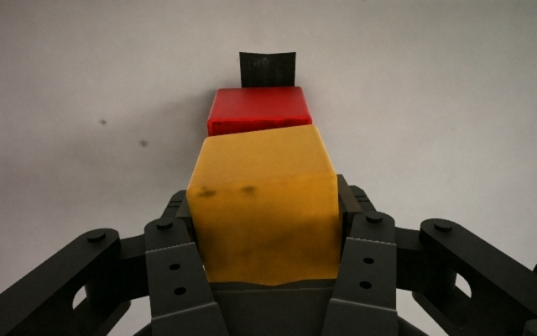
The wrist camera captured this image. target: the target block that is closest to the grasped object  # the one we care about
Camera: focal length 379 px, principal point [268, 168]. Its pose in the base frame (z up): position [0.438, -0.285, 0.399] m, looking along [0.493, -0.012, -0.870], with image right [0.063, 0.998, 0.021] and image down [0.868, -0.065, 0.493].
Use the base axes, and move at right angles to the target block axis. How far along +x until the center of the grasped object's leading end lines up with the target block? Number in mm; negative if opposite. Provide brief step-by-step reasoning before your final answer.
Move right ≈ -2.5 mm, along [0.05, 1.00, 0.00]
Move farther from the camera ≈ -0.1 mm, along [1.00, -0.05, 0.00]
x: -2.5 × 0.05 + -0.1 × 1.0 = -0.2 mm
Final answer: -0.2
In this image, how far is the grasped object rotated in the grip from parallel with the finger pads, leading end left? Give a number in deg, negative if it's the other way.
0
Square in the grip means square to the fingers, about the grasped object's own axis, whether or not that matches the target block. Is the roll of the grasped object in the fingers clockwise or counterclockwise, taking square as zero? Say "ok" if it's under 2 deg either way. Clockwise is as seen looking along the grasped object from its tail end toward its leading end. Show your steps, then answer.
Across its leading end, its midline runs from [214, 185] to [319, 172]
Square in the fingers, that would run from [213, 180] to [319, 177]
So it's rolled about 6° counterclockwise
Final answer: counterclockwise
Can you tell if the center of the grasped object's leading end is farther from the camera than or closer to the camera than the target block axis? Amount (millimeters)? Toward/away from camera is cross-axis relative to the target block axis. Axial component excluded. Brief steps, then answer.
Leading end at [266, 179], target block at [261, 167]
Gap along the axis ≈ 10.6 mm
Pushed straight on, it lands at [266, 167]
Its miss has a component of 0.2 px farther from the camera
Scale that way ≈ 1.87 px/mm
Offset = 0.2 / 1.87 = 0.1 mm
Final answer: farther, 0.1 mm
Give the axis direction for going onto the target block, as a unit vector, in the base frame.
[0.00, 0.00, -1.00]
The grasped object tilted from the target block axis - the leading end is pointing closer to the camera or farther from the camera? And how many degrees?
farther, 4 deg
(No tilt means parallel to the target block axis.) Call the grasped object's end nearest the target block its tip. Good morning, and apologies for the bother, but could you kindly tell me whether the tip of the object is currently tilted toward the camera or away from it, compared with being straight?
Away
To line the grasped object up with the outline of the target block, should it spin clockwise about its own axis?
yes
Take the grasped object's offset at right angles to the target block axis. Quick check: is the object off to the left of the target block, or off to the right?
It's off to the right.
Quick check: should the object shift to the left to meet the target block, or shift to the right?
It should shift to the left.
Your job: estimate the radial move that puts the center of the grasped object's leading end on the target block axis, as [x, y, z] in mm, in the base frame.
[-0.2, -2.5, 0.0]
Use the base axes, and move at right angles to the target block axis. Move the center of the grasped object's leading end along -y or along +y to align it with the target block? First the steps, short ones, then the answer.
Move right ≈ -2.5 mm, along [0.05, 1.00, 0.00]
Move farther from the camera ≈ -0.1 mm, along [1.00, -0.05, 0.00]
y: -2.5 × 1.0 + -0.1 × -0.05 = -2.5 mm
Final answer: -y
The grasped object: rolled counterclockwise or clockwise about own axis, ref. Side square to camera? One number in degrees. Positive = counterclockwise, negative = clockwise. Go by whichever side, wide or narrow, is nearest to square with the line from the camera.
5
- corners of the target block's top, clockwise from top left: [206, 121], [312, 118], [309, 207], [216, 209]
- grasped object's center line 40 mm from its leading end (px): [268, 232]
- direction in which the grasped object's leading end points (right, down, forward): [-0.02, -0.44, 0.90]
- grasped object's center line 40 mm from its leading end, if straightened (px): [268, 238]
